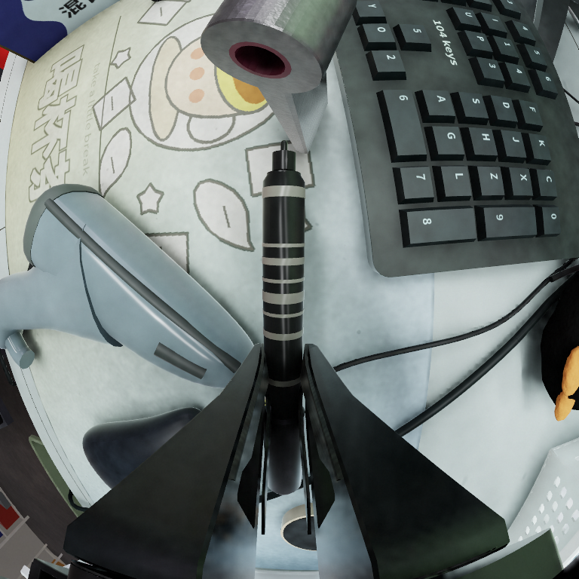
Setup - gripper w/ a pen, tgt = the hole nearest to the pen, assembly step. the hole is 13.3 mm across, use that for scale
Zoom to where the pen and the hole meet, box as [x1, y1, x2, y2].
[130, 0, 480, 350]
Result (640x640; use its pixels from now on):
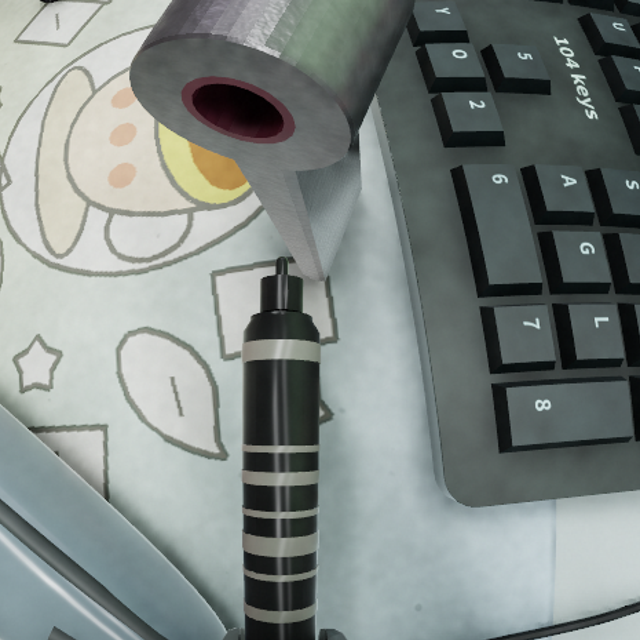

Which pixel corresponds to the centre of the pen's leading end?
[282, 256]

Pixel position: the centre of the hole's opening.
[237, 112]

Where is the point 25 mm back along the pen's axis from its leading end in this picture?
[280, 406]

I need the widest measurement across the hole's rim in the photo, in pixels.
96

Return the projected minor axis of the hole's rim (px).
45

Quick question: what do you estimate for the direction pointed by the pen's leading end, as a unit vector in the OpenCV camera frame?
[0.01, -0.98, -0.21]

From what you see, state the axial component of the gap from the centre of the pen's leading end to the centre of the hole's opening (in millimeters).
13.1

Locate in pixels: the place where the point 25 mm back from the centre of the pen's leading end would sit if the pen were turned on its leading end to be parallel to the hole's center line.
[228, 397]

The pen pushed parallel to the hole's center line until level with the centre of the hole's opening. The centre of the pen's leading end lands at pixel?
[309, 190]

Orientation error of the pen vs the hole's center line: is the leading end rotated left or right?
Left

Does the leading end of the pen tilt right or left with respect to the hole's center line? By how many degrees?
19.3 deg left

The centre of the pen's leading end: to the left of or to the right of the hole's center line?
Right

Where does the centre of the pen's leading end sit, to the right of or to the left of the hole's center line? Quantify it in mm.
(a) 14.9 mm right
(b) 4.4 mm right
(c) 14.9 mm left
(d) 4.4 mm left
a

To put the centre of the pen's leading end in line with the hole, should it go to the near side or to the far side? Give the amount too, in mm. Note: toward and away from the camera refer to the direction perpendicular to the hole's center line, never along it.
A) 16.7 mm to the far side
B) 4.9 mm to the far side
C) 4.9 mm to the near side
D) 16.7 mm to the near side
D

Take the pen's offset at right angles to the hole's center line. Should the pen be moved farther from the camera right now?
No
